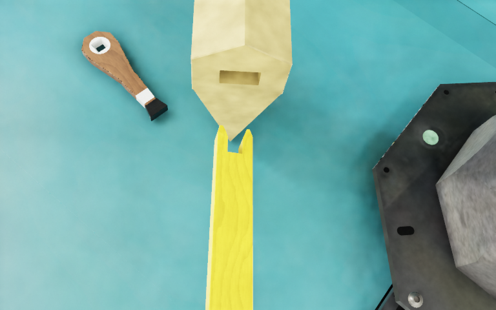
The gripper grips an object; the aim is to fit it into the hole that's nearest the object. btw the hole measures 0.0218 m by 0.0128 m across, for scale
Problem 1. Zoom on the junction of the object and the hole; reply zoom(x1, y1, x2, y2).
zoom(140, 30, 380, 270)
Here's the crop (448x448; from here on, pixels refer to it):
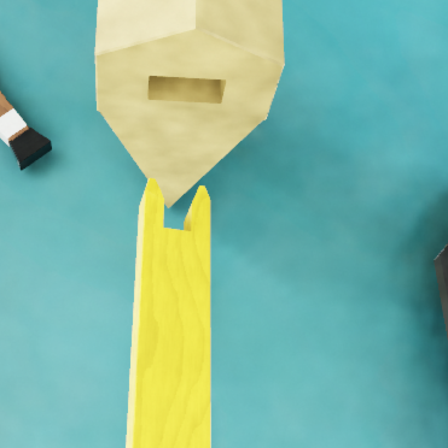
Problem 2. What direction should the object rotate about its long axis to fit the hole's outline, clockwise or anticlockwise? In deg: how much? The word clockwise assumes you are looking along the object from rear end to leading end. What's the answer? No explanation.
8 deg anticlockwise
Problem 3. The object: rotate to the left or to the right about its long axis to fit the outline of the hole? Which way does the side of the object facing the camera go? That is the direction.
Left
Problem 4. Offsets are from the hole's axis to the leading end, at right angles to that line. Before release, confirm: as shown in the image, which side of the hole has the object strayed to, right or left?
Left
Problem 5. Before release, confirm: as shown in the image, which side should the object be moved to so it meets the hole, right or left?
Right
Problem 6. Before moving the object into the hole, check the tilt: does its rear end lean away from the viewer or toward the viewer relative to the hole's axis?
Toward
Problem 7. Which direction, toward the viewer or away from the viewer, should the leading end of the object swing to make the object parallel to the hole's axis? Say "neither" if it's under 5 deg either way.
Toward
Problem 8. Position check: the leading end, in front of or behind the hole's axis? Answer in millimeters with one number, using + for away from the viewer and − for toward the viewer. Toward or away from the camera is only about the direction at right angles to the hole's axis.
2.2
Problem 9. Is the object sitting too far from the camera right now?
Yes
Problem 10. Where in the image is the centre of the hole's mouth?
[186, 90]
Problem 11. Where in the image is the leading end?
[174, 188]
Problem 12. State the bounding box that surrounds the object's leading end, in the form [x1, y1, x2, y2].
[143, 176, 206, 200]
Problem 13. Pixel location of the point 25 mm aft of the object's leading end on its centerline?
[172, 265]
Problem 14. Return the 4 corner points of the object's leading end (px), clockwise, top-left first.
[148, 176], [206, 185], [200, 200], [143, 191]
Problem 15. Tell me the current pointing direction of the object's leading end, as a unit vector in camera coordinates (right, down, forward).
[0.00, -0.84, 0.55]
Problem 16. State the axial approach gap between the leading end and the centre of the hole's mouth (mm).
30.3
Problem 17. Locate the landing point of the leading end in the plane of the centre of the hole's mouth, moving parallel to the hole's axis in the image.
[176, 93]
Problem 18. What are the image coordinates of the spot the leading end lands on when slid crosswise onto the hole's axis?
[185, 185]
